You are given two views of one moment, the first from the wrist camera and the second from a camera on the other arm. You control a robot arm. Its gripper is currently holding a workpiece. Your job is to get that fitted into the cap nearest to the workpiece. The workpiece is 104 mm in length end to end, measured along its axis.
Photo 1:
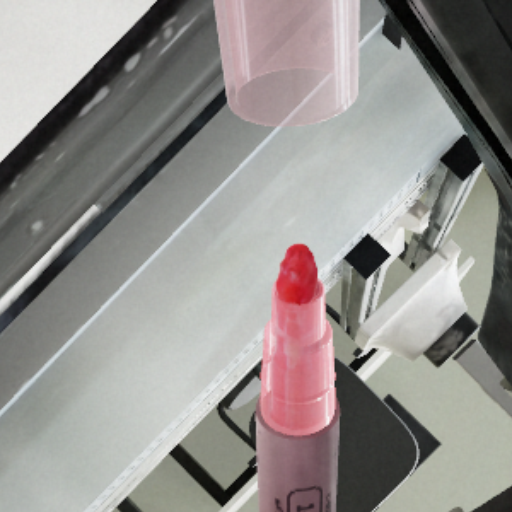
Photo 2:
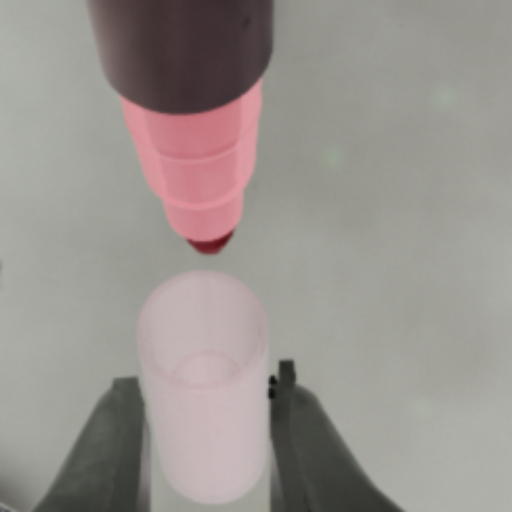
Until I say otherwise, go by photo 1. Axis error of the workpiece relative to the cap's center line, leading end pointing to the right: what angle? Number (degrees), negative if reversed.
3.3

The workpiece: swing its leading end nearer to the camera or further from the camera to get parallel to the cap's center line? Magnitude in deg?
0.5° further

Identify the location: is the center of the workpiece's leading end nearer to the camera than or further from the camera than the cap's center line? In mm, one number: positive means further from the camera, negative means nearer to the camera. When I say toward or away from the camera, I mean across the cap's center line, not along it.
-1.5

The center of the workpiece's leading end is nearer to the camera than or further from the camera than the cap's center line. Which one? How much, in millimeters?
1.5 mm nearer
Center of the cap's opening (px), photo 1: (292, 94)
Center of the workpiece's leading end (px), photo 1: (299, 245)
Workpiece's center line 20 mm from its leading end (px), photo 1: (298, 375)
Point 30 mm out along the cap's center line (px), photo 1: (306, 329)
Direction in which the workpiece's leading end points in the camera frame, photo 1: [-0.02, -0.68, -0.74]
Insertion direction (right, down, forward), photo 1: [-0.08, -0.68, -0.73]
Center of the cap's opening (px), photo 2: (202, 329)
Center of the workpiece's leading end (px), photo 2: (212, 246)
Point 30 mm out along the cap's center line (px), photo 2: (187, 172)
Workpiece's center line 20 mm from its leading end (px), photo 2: (196, 103)
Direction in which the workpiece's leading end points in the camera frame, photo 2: [0.07, 0.49, 0.87]
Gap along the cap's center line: 16.5 mm
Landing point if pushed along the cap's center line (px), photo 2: (216, 323)
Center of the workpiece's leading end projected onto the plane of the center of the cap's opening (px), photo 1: (290, 102)

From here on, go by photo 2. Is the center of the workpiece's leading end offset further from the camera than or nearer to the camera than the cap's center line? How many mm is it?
0.6 mm further

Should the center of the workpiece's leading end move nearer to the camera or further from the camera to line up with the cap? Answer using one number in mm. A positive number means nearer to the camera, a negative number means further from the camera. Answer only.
0.6
